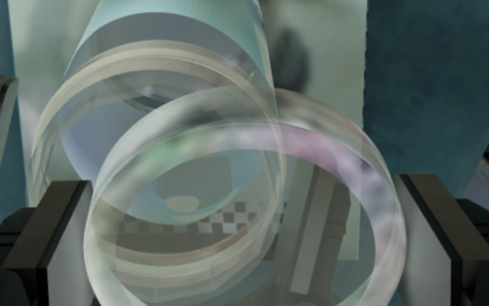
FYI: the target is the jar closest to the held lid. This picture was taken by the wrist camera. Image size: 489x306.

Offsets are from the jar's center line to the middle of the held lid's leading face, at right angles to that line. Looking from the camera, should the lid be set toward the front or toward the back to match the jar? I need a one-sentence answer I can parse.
It should be set toward the back.
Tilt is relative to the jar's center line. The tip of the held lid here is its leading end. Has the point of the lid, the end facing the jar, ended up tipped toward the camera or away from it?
Toward the camera
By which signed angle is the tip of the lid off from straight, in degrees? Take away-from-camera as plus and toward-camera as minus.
-5°
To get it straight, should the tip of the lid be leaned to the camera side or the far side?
Lean it 5° to the far side.
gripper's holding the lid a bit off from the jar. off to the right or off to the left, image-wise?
to the right
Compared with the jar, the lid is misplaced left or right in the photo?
Right
